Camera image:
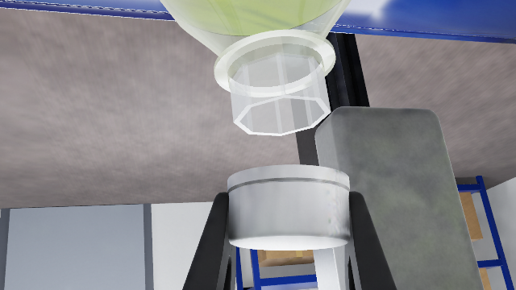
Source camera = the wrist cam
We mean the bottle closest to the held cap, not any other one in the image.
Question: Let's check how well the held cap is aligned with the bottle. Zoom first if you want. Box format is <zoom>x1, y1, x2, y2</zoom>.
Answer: <zoom>170, 40, 380, 250</zoom>
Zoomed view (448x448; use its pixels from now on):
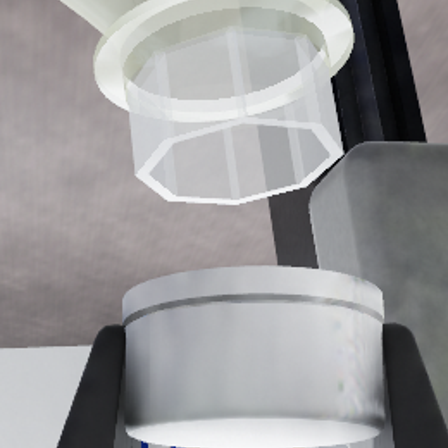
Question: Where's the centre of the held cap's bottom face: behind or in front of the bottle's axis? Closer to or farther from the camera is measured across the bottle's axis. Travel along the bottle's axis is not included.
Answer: behind
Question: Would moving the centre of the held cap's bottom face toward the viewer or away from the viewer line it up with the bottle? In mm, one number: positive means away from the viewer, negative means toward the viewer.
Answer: -7.5
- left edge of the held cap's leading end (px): (124, 304)
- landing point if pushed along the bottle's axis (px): (236, 189)
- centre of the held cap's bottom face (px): (251, 301)
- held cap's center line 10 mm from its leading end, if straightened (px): (263, 383)
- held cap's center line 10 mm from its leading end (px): (253, 384)
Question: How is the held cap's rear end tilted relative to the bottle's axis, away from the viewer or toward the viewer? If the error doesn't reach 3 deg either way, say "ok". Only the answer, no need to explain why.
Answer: ok
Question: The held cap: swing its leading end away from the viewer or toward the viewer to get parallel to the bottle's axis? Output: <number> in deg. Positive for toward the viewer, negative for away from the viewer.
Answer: -2
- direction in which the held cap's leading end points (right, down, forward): [0.00, -0.95, 0.31]
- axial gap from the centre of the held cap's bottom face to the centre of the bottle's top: 14.7 mm
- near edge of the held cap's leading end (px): (245, 266)
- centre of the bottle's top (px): (238, 164)
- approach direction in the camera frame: [-0.11, -0.93, 0.36]
